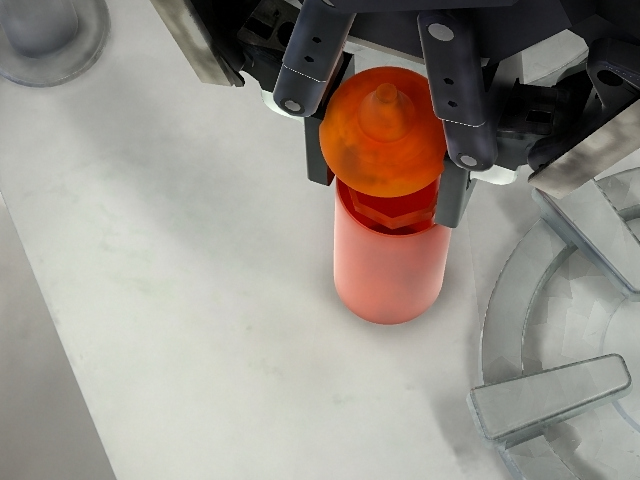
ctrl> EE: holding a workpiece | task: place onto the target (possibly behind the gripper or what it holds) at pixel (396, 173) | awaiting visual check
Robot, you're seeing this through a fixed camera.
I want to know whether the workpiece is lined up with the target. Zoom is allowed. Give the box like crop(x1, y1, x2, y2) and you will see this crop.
crop(250, 0, 560, 310)
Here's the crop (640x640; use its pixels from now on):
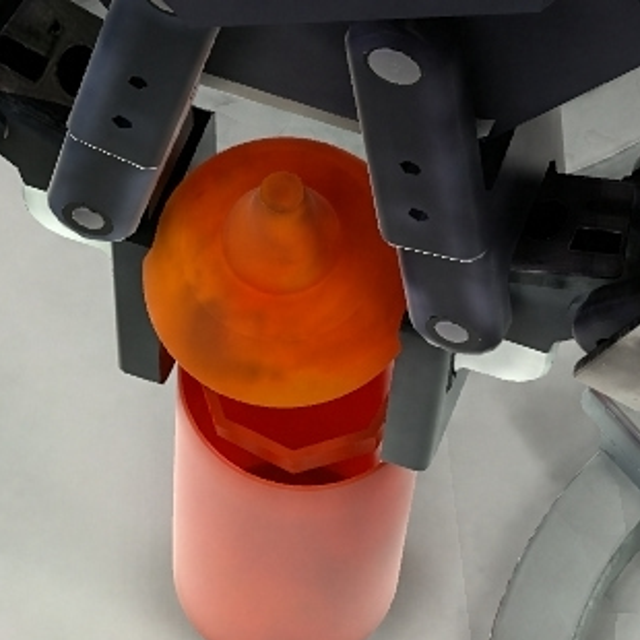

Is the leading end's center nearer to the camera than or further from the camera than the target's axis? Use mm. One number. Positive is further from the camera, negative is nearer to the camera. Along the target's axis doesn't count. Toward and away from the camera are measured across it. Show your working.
Leading end at [284, 274], target at [303, 357]
Gap along the axis ≈ 32.8 mm
Pushed straight on, it lands at [293, 377]
Its miss has a component of 19.2 px nearer to the camera
Scale that way ≈ 6.91 px/mm
Offset = 19.2 / 6.91 = 2.8 mm
So: -2.8

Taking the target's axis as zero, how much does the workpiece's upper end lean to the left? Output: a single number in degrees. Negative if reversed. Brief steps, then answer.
Leading end at [284, 274]
20 mm back along its center line: [276, 215]
If it were straight, that would be at [279, 204]
The difference has a component of 4.0 px to the left
At about 8.39 px/mm, that's 4.0 / 8.39 = 0.5 mm
Its upper end leans asin(0.5 / 20) = 1° that way, so its leading end points to the right
So: 1

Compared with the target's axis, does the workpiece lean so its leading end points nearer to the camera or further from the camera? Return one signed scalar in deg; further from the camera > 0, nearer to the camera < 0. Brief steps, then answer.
Leading end at [284, 274]
20 mm back along its center line: [276, 215]
If it were straight, that would be at [279, 204]
The difference has a component of 10.8 px nearer to the camera
At about 7.58 px/mm, that's 10.8 / 7.58 = 1.4 mm
Its upper end leans asin(1.4 / 20) = 4° that way, so its leading end points further from the camera
So: 4

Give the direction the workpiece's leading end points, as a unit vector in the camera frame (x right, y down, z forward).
[0.09, 0.29, 0.95]

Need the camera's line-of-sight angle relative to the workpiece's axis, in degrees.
21 degrees

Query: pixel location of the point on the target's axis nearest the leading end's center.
[295, 253]

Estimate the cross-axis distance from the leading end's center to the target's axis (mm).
3.2 mm
